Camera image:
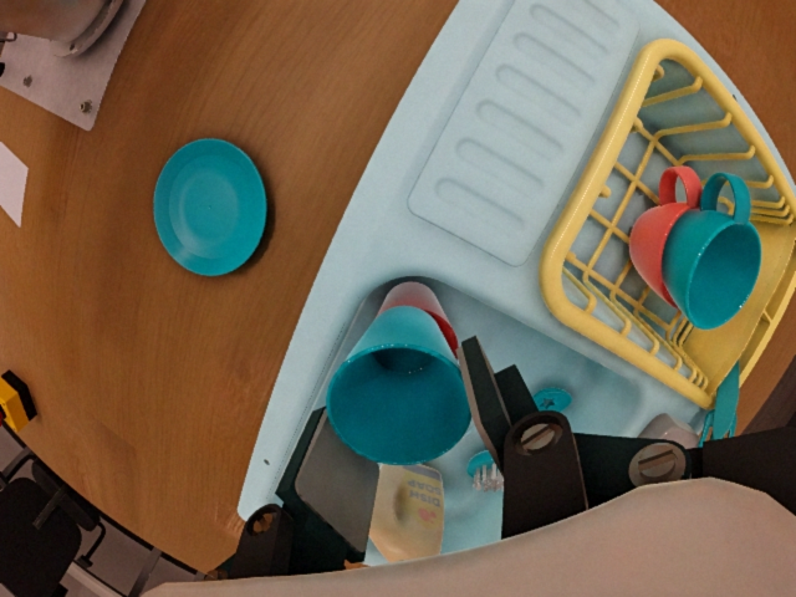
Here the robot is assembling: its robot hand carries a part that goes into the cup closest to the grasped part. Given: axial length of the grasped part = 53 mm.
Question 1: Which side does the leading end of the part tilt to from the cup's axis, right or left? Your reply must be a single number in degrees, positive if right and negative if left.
+1

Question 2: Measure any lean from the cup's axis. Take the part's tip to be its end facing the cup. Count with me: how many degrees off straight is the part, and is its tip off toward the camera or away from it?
5 degrees, away from the camera.

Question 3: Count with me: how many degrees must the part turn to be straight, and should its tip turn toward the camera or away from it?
5 degrees, toward the camera.

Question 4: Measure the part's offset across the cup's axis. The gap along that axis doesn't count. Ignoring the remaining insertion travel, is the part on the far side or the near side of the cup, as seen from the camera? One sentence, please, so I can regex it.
It is on the near side.

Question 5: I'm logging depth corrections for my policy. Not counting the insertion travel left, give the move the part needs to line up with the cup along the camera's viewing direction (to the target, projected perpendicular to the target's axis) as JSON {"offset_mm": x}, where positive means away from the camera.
{"offset_mm": 7.4}

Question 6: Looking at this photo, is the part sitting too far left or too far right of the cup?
It's sitting too far left.

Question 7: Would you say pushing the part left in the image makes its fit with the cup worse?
Yes
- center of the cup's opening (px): x=411, y=352
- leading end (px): x=404, y=340
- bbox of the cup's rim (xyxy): [366, 311, 455, 388]
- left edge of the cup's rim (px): x=366, y=351
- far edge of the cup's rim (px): x=410, y=388
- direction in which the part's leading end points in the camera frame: [0.05, -0.26, 0.96]
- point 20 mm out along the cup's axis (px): x=411, y=377
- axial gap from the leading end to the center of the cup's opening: 3.5 mm
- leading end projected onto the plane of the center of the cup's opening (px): x=404, y=337
